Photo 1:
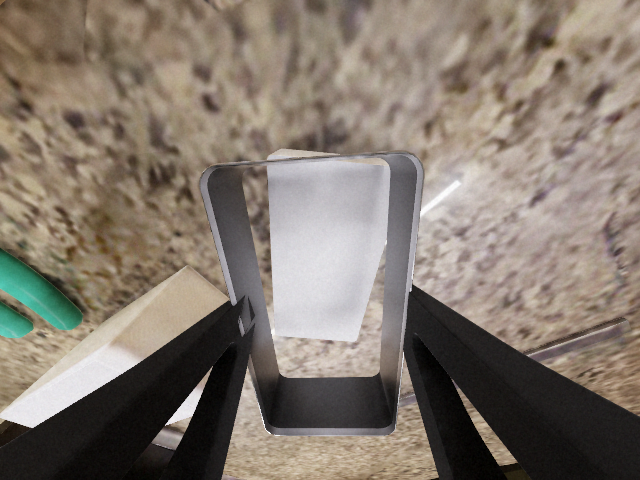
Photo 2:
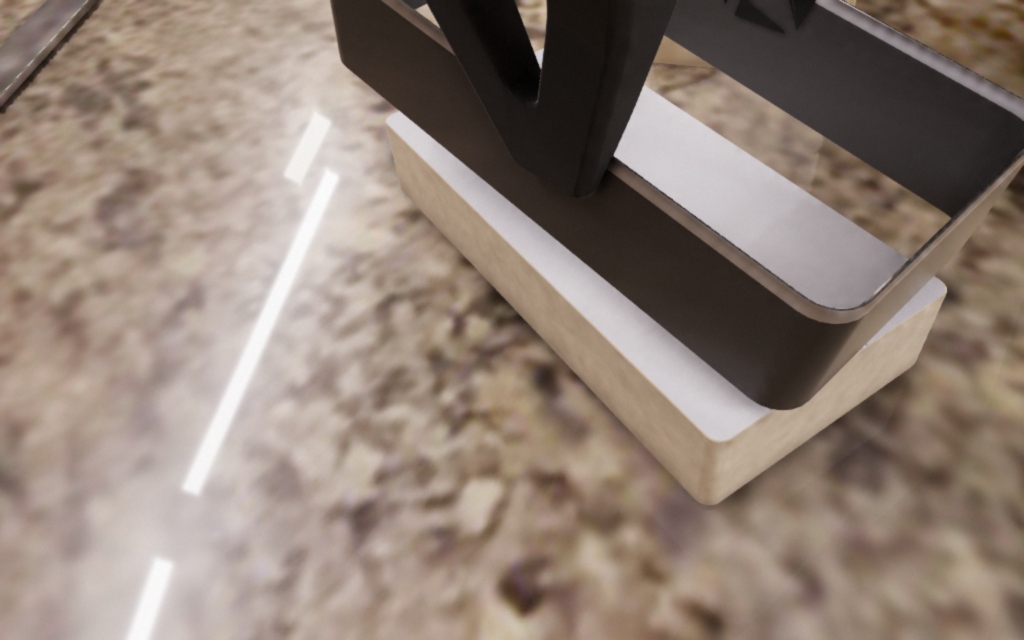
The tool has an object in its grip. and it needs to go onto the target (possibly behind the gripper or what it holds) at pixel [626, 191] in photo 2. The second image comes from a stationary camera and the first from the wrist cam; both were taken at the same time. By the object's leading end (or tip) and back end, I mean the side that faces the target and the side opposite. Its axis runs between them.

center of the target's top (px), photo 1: [323, 273]
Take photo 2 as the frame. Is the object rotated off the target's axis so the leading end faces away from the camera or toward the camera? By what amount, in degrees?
away, 7 deg
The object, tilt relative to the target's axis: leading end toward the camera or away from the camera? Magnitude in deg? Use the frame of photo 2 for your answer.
away, 7 deg
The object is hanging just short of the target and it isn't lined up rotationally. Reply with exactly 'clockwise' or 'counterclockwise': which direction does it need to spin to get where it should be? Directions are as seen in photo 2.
clockwise
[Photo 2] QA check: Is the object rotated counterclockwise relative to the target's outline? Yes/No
Yes
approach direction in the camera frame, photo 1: [0.03, -0.50, 0.86]
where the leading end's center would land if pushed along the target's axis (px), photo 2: [627, 191]
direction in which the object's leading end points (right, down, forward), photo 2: [-0.03, 0.56, 0.83]
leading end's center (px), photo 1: [323, 292]
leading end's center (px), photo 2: [629, 135]
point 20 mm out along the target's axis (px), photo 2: [628, 97]
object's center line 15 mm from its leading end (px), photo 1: [322, 318]
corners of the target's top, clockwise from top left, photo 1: [265, 151], [410, 166], [356, 342], [273, 335]
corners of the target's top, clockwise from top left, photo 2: [378, 117], [572, 34], [958, 289], [716, 452]
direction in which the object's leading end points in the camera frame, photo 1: [0.03, -0.35, 0.93]
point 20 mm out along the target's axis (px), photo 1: [322, 307]
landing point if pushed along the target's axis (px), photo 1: [323, 273]
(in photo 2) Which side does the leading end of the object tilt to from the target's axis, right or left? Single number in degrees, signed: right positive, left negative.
-7
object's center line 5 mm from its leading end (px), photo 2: [633, 113]
